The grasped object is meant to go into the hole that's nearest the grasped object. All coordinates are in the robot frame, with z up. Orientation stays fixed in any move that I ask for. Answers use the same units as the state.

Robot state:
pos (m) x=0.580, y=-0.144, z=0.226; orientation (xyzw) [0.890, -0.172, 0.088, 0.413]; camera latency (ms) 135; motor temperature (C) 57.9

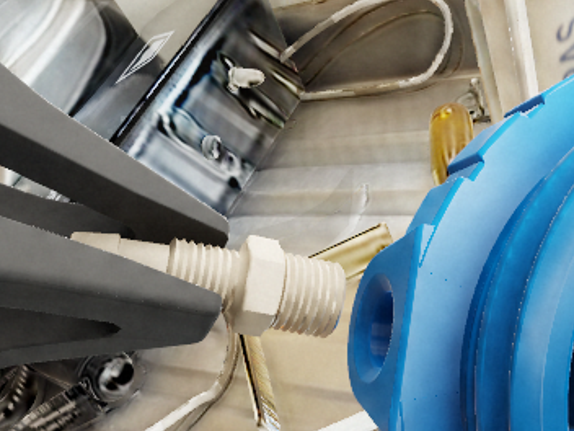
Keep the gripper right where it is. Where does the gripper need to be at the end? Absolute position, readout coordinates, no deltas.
x=0.580, y=-0.144, z=0.226
